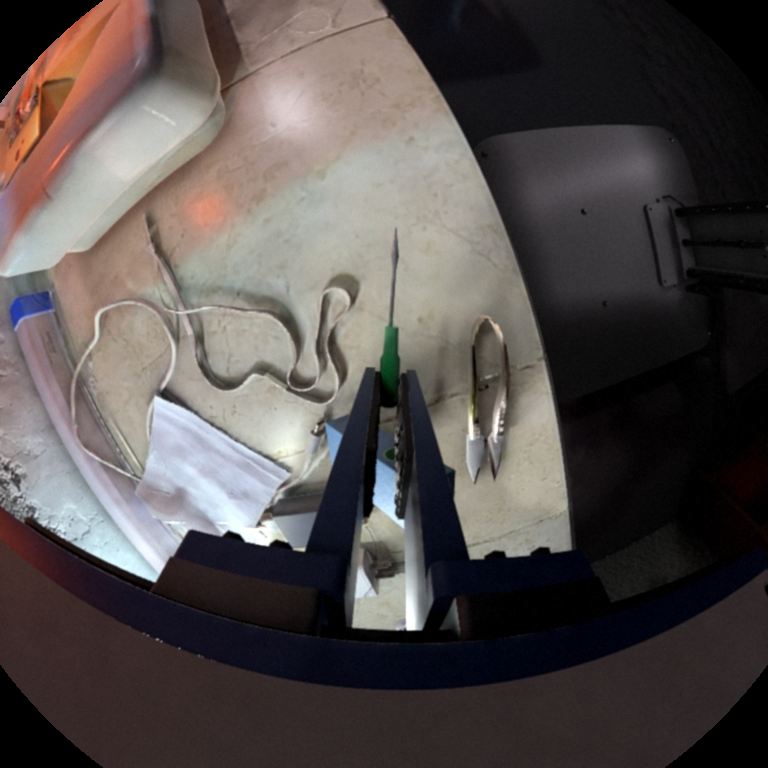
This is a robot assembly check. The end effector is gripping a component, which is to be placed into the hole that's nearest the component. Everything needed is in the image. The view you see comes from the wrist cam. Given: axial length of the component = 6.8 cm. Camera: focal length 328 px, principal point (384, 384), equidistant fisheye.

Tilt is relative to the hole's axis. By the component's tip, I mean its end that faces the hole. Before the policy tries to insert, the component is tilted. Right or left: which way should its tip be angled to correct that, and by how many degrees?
Right, 7 degrees
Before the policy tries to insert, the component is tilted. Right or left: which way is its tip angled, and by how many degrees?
Left, 7 degrees
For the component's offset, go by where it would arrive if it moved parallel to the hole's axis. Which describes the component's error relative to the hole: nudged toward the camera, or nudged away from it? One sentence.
It's nudged toward the camera.
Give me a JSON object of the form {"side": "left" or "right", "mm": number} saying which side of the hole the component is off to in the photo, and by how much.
{"side": "left", "mm": 3}
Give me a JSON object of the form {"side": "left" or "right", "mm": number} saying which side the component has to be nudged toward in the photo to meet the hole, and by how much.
{"side": "right", "mm": 3}
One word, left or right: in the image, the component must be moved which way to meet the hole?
right
